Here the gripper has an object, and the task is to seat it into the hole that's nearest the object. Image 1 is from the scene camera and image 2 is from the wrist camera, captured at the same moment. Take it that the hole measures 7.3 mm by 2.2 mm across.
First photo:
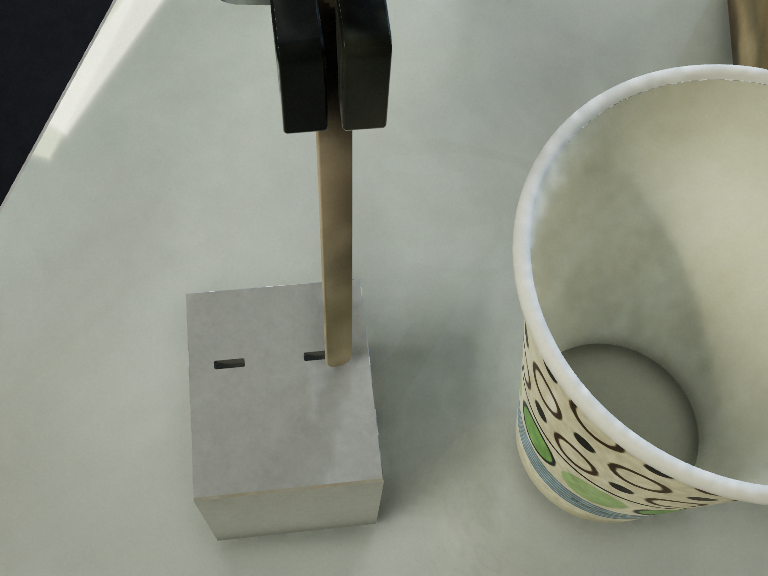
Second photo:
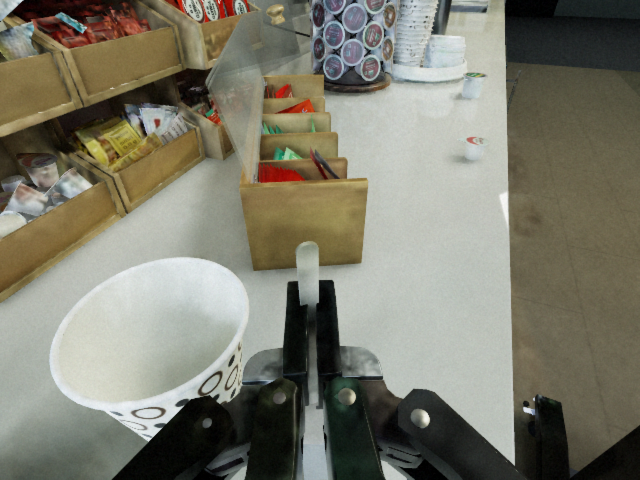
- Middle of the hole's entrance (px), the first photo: (318, 355)
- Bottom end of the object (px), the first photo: (338, 364)
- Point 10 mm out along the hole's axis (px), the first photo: (318, 340)
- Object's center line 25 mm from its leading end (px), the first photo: (337, 304)
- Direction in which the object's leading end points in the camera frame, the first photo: [-0.03, 0.57, 0.82]
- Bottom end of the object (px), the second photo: (314, 402)
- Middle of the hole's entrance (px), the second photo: (322, 407)
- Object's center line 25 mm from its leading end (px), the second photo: (313, 387)
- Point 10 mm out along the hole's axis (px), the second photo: (322, 398)
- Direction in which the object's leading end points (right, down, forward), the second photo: [0.00, 0.65, 0.76]
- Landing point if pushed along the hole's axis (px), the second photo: (314, 402)
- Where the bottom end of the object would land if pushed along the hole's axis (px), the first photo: (338, 364)

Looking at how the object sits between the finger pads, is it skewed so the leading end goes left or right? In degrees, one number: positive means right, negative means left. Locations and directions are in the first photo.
-0.4

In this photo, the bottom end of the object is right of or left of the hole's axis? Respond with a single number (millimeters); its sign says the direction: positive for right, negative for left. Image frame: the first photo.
4.7

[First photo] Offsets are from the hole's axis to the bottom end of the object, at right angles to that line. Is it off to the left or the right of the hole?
right

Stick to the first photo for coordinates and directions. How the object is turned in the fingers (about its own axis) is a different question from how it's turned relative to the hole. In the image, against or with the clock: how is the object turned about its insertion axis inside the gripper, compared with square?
against the clock

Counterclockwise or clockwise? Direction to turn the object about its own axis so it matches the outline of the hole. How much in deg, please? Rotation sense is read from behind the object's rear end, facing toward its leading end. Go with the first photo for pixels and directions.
14.2 deg clockwise

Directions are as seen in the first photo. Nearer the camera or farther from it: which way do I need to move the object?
Farther from it.

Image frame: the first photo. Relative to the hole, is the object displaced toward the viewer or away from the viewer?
Toward the viewer

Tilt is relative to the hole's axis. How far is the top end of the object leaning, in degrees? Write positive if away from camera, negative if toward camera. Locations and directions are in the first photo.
+10.8°

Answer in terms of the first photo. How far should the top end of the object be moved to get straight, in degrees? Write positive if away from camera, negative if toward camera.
-10.8°

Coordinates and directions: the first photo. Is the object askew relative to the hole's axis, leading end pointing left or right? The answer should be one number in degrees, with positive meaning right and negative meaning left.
0.4

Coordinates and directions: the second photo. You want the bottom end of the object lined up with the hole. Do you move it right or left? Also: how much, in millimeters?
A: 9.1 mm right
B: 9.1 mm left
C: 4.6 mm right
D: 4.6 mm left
C

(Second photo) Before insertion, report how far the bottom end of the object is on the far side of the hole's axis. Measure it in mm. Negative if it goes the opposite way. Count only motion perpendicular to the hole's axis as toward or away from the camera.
2.7

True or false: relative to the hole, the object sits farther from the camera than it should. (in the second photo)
True
